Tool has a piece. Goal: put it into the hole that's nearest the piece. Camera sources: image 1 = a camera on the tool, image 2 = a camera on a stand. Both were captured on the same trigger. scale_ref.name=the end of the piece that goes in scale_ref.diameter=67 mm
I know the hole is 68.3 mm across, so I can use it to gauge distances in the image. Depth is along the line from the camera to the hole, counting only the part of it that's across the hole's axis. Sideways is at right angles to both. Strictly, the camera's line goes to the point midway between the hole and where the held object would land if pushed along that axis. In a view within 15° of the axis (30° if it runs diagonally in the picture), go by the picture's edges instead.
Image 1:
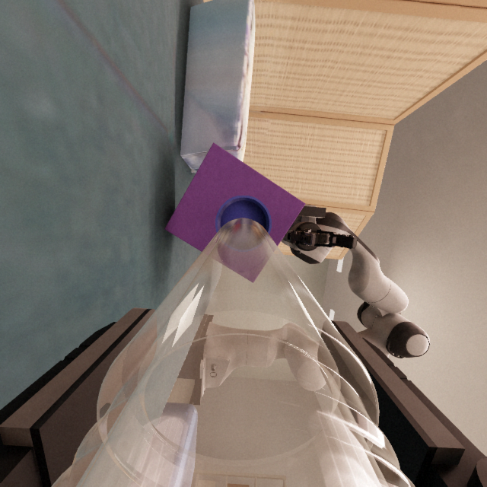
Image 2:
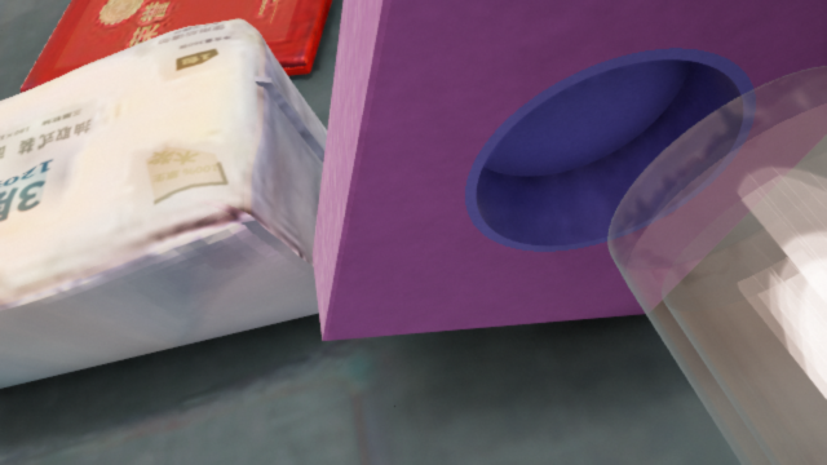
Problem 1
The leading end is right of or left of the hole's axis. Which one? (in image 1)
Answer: left
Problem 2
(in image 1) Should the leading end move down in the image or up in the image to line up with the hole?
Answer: up
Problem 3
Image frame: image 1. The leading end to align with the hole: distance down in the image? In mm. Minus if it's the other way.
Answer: -25
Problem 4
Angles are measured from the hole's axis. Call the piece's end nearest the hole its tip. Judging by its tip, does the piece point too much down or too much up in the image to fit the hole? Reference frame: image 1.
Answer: up
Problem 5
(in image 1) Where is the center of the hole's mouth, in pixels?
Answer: (243, 224)
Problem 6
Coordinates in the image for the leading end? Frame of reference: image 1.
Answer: (242, 244)
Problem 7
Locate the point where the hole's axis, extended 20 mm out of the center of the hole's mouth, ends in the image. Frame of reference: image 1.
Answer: (243, 224)
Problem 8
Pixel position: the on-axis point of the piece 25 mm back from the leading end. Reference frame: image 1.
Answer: (242, 250)
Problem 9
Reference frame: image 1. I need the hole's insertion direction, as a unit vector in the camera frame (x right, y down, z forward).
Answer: [0.00, -0.13, 0.99]
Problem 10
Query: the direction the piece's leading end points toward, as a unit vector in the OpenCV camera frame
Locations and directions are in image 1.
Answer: [0.00, -0.26, 0.97]
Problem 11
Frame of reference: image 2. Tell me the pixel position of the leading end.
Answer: (736, 182)
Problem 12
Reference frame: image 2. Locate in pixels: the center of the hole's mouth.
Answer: (606, 168)
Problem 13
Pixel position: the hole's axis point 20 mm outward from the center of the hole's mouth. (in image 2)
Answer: (637, 231)
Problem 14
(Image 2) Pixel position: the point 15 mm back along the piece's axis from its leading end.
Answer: (778, 230)
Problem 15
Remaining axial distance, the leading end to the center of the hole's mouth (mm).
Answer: 16 mm
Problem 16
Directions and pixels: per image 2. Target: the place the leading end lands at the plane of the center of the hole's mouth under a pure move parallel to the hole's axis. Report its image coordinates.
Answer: (705, 133)
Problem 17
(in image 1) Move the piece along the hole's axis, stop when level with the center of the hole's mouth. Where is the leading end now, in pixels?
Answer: (242, 243)
